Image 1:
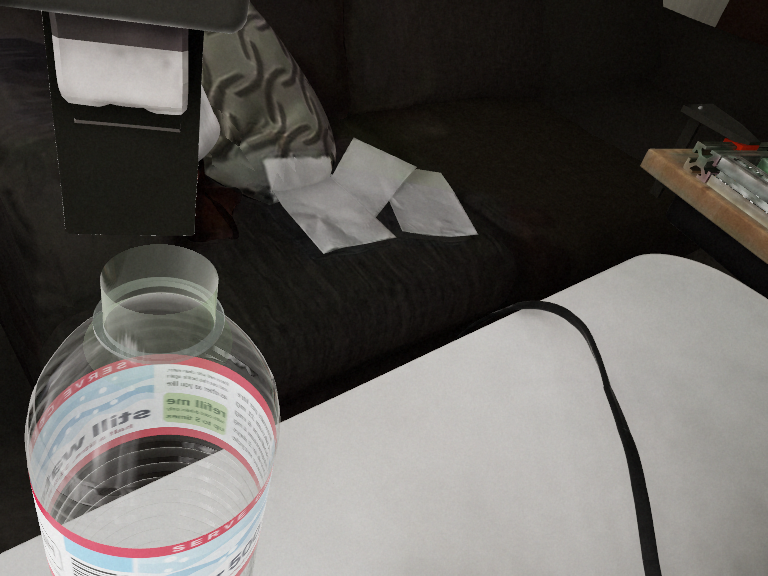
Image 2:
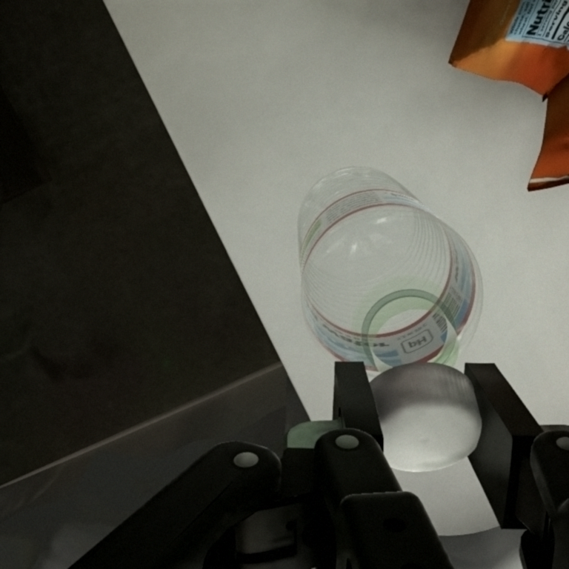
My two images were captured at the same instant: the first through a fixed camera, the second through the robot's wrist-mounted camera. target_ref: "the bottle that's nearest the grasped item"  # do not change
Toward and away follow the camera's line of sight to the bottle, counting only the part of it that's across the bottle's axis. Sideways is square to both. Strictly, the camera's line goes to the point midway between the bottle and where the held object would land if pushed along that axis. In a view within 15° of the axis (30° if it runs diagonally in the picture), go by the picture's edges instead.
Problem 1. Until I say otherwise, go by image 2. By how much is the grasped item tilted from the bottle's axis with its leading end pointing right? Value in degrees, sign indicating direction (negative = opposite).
+9
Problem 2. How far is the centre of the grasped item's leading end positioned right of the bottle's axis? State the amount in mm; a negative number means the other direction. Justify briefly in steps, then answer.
Leading end at [416, 401], bottle at [409, 335]
Gap along the axis ≈ 39.2 mm
Pushed straight on, it lands at [393, 340]
Its miss has a component of 16.3 px left
Scale that way ≈ 3.43 px/mm
Offset = 16.3 / 3.43 = 4.8 mm
Final answer: -4.8
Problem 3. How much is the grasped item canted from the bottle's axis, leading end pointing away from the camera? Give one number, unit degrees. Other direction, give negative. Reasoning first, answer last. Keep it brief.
Leading end at [416, 401]
10 mm back along its center line: [423, 435]
If it were straight, that would be at [424, 421]
The difference has a component of 14.6 px farther from the camera
At about 3.97 px/mm, that's 14.6 / 3.97 = 3.7 mm
Its tail end leans asin(3.7 / 10) = 22° that way, so its leading end points closer to the camera
Final answer: -22
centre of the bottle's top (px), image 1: [160, 315]
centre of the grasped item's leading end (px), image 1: [151, 147]
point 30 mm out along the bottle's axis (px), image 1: [160, 202]
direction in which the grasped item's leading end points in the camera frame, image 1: [0.18, 0.69, 0.70]
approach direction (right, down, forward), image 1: [-0.21, 0.76, 0.61]
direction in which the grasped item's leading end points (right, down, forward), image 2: [0.00, -0.65, 0.76]
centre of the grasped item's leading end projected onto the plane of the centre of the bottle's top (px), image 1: [153, 301]
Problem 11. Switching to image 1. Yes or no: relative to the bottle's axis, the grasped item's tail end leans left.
yes
